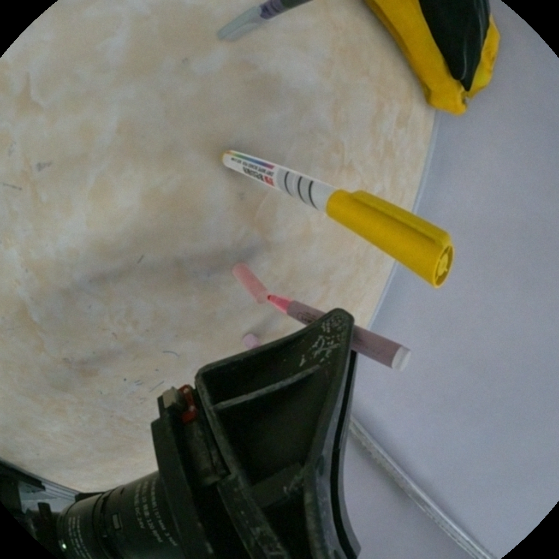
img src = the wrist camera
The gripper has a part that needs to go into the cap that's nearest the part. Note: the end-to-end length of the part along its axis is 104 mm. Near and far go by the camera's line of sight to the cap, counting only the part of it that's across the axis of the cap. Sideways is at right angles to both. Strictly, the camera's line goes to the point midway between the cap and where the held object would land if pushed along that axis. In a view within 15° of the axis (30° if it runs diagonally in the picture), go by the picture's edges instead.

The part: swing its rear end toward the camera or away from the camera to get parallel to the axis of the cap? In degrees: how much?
11° away
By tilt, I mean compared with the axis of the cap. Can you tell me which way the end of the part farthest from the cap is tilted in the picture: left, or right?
Right
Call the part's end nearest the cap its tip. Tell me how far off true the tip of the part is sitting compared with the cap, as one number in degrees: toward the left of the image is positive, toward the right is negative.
15°
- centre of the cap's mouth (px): (263, 297)
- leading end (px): (267, 296)
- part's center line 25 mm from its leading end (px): (291, 307)
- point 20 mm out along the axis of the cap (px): (278, 315)
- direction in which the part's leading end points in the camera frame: [-0.63, -0.24, 0.74]
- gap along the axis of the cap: 1.6 mm
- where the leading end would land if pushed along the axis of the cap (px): (266, 295)
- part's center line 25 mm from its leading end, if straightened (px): (287, 318)
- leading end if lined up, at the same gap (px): (264, 299)
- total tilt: 19°
